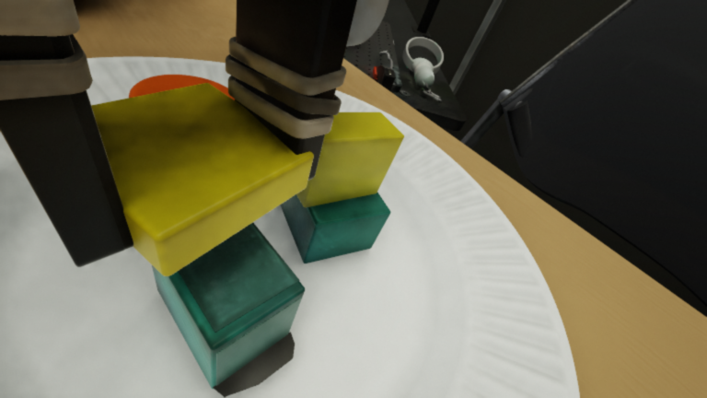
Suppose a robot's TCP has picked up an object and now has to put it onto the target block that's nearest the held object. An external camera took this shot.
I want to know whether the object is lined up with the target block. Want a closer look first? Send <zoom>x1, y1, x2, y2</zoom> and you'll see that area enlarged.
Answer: <zoom>0, 18, 380, 398</zoom>
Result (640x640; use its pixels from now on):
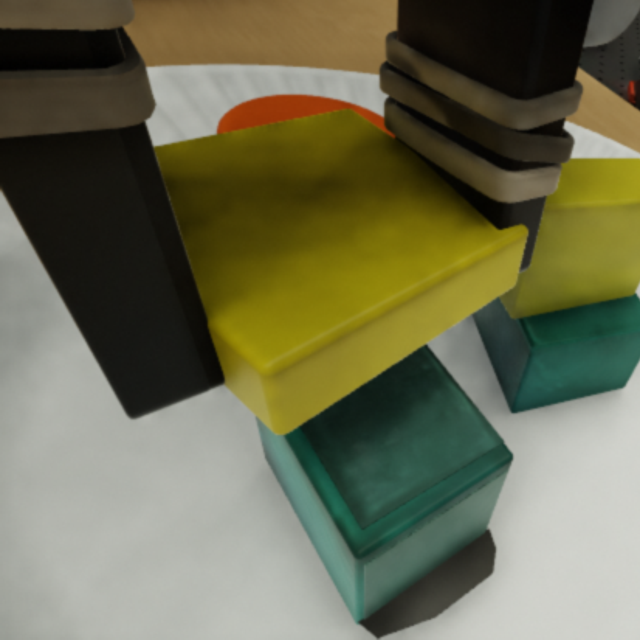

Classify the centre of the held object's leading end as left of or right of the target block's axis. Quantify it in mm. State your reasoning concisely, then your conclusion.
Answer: Leading end at [325, 270], target block at [380, 406]
Gap along the axis ≈ 24.5 mm
Pushed straight on, it lands at [334, 396]
Its miss has a component of 46.2 px left
Scale that way ≈ 7.56 px/mm
Offset = 46.2 / 7.56 = 6.1 mm
Answer: 6.1 mm left

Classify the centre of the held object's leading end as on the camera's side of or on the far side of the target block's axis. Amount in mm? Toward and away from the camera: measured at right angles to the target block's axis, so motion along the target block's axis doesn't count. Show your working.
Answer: Leading end at [325, 270], target block at [380, 406]
Gap along the axis ≈ 24.5 mm
Pushed straight on, it lands at [334, 396]
Its miss has a component of 14.1 px away from the camera
Scale that way ≈ 5.69 px/mm
Offset = 14.1 / 5.69 = 2.5 mm
Answer: 2.5 mm to the far side

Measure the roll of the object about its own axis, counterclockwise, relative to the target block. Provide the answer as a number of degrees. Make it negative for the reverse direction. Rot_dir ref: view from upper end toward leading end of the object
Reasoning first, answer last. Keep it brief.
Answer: Across its leading end, its midline runs from [171, 338] to [430, 224]
Matched to the target block, that would run from [156, 317] to [445, 237]
So it's rolled about 12° counterclockwise
Answer: 12

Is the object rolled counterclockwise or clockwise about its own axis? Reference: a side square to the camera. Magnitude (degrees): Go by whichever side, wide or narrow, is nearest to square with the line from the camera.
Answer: 33° counterclockwise

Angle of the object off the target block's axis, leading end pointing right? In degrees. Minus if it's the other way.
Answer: 1

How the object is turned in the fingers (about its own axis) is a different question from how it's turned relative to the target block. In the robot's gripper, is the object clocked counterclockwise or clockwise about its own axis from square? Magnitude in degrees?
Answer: 10° counterclockwise

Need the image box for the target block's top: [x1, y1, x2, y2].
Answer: [238, 303, 518, 560]

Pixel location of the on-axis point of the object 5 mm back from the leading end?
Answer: [322, 235]

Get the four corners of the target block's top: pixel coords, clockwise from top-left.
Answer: [238, 357], [396, 303], [518, 454], [356, 560]

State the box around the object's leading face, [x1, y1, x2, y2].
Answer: [80, 168, 517, 443]

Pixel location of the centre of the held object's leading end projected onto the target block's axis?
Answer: [384, 285]
